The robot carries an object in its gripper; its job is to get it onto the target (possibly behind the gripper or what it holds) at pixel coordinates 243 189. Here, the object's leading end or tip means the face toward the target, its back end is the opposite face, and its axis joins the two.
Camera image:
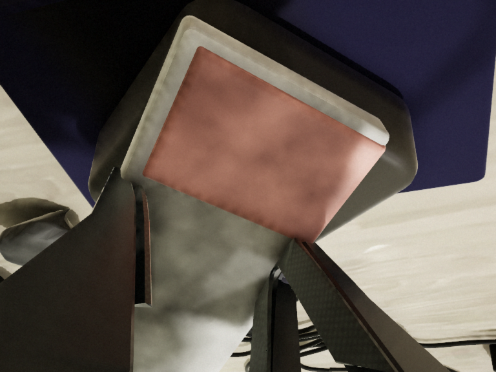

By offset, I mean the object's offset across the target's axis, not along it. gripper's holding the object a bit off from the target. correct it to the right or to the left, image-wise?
to the right
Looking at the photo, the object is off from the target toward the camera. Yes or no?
Yes
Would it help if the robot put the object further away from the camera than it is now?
Yes
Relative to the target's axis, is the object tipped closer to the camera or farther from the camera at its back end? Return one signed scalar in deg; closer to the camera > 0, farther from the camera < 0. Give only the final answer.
23
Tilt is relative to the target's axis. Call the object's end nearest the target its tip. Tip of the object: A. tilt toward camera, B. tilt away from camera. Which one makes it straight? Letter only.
A
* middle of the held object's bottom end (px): [204, 233]
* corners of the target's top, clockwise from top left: [198, 54], [432, 173], [271, 272], [80, 204]
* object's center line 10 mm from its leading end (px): [205, 258]
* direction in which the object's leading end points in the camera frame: [-0.10, -0.54, 0.84]
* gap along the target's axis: 33.2 mm
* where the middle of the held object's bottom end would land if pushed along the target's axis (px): [216, 131]
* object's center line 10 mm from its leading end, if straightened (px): [199, 269]
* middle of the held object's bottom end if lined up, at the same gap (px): [235, 284]
